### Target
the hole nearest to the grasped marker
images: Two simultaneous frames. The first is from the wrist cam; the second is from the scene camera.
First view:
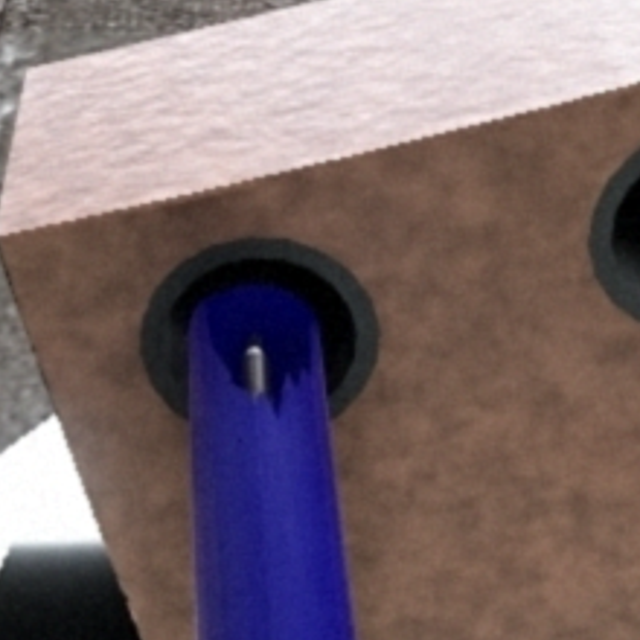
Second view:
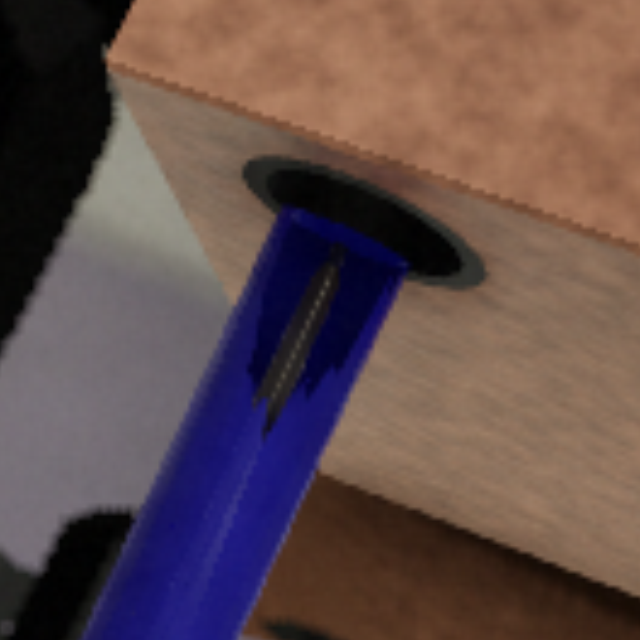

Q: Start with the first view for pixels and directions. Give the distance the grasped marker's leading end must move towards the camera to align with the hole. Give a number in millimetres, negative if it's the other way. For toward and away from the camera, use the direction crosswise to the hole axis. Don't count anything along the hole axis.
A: -2.3

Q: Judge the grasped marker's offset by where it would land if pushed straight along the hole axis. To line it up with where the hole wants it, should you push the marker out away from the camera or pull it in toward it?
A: Push out

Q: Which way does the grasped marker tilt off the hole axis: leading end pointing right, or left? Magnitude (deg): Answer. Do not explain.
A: 1° right

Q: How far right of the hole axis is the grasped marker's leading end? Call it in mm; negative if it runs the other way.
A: -0.5

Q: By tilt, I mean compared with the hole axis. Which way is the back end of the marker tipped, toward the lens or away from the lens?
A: Away from the lens

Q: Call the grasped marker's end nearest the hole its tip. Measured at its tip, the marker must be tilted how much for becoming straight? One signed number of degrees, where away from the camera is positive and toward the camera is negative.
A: +8°

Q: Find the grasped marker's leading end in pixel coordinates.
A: (253, 331)

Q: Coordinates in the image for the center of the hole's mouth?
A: (260, 342)

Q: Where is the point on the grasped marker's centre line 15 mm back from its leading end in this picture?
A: (262, 459)

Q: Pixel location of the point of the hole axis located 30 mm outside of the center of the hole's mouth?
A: (282, 567)

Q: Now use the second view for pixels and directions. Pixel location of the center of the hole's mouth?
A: (363, 223)

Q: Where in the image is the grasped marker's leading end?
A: (345, 237)

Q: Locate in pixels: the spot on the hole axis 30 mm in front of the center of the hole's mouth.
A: (189, 594)

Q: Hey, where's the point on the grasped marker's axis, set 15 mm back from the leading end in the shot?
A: (257, 427)

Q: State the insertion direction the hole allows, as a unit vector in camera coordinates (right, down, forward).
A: [0.44, -0.86, 0.27]

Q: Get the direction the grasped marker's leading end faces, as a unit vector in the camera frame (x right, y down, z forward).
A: [0.43, -0.89, 0.12]

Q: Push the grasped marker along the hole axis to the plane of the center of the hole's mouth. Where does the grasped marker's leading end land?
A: (357, 211)

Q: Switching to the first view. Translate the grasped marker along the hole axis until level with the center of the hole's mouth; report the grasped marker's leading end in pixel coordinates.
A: (252, 318)
